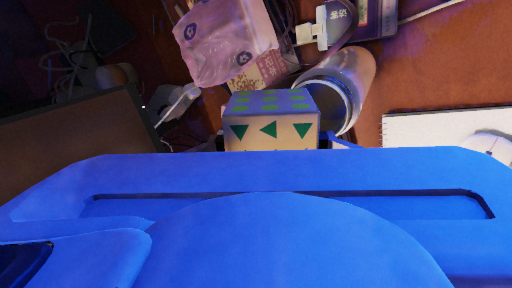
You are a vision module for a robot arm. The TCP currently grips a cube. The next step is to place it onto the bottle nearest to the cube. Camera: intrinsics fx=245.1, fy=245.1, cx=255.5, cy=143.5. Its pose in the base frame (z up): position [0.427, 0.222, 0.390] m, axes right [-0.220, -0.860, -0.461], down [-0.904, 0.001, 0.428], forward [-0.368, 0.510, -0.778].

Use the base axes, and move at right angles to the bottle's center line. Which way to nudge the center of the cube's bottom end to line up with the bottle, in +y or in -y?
-y

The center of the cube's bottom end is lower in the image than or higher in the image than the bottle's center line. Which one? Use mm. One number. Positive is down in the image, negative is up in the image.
7.2

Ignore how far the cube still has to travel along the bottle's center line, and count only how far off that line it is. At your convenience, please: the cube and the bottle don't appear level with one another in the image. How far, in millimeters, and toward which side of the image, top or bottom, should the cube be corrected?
Toward the top, 7.2 mm

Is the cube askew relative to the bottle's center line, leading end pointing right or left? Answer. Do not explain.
Left

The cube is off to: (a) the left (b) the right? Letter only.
a

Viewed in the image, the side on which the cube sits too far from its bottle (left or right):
Left

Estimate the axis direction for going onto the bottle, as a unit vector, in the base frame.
[0.00, 0.00, -1.00]

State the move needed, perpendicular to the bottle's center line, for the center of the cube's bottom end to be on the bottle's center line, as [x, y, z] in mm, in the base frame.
[-0.6, -31.5, 0.0]

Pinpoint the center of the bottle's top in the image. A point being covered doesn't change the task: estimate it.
(315, 112)

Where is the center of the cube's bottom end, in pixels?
(270, 123)

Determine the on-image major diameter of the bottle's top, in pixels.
66 px

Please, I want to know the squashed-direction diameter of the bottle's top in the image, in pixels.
61 px

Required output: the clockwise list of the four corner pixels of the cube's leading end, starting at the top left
(233, 90), (306, 87), (304, 152), (239, 154)

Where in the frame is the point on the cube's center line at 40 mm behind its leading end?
(271, 144)

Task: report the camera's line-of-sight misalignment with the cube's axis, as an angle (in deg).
21°

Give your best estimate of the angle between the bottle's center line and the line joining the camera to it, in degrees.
25°

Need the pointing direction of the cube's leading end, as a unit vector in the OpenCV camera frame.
[0.05, -0.44, 0.90]

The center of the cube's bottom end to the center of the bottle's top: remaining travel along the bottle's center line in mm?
22.1 mm

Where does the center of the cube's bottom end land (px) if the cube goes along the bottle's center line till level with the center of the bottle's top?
(280, 114)

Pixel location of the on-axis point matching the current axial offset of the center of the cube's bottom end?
(307, 122)

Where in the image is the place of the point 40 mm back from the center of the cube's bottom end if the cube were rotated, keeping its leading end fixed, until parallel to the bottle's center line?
(247, 144)

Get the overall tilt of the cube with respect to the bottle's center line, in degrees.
25°
